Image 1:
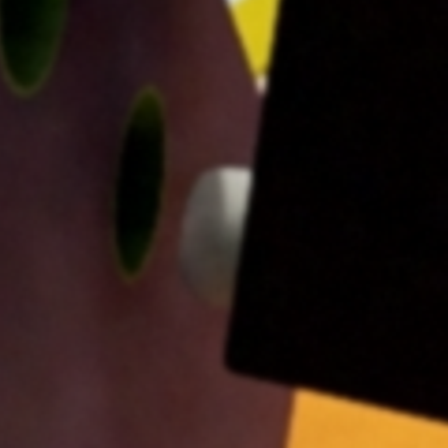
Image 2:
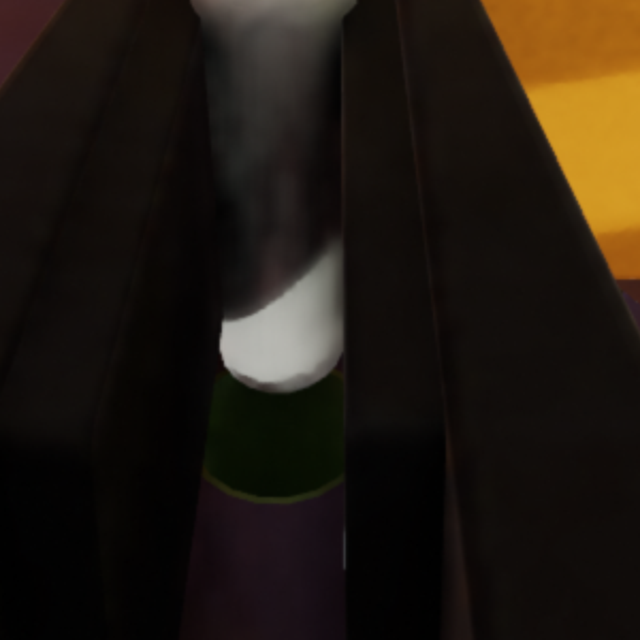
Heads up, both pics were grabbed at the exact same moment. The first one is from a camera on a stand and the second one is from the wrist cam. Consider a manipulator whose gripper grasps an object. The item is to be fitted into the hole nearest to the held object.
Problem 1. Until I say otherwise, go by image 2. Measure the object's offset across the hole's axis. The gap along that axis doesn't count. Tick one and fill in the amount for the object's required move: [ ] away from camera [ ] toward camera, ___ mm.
Toward camera, 3 mm
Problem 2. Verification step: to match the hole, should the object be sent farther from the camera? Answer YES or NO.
NO
